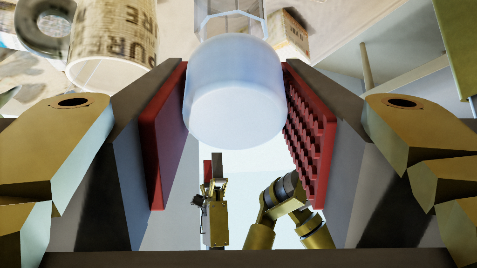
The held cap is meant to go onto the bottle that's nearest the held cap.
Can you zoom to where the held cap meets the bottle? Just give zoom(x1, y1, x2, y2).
zoom(150, 0, 330, 180)
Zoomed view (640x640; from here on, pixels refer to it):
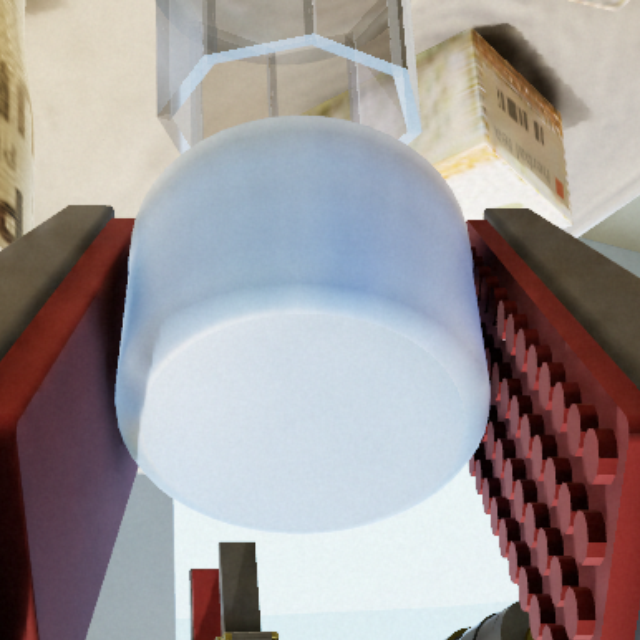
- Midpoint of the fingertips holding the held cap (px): (299, 327)
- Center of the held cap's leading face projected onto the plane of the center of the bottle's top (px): (293, 122)
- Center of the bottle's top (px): (292, 124)

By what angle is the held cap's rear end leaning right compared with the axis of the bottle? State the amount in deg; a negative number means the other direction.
-1
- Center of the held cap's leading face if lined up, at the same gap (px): (298, 260)
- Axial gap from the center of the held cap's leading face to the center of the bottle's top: 15 mm
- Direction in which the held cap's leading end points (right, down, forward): [-0.02, -0.77, 0.64]
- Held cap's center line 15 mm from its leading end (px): (302, 369)

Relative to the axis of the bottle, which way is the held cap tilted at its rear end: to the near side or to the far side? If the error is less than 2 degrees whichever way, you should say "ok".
Near side
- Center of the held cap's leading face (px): (300, 258)
